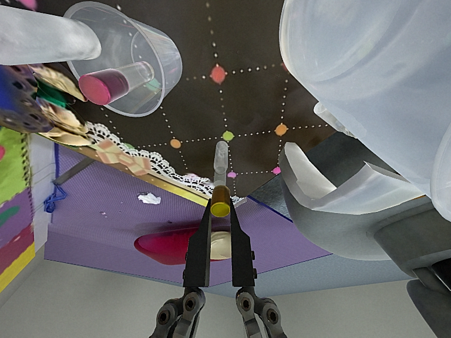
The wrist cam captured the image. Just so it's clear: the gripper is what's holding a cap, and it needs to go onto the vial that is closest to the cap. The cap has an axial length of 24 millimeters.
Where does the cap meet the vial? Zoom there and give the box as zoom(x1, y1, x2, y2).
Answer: zoom(180, 140, 280, 240)
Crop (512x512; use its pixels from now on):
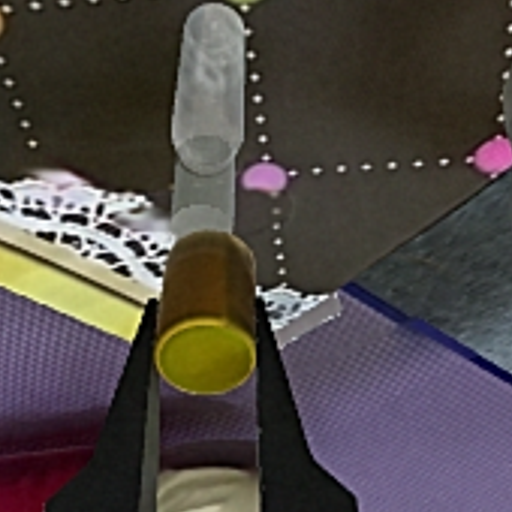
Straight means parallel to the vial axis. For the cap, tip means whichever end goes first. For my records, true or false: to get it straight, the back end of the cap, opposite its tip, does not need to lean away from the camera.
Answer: False
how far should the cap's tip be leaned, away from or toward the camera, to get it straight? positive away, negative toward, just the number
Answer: -12°
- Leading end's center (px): [209, 266]
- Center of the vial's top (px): [201, 227]
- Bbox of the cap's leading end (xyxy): [165, 229, 254, 301]
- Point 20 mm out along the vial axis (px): [196, 310]
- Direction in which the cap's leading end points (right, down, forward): [0.00, -0.49, 0.87]
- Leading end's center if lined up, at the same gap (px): [199, 267]
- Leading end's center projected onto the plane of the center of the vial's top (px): [211, 226]
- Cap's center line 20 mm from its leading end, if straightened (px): [205, 360]
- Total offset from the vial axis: 2.1 mm
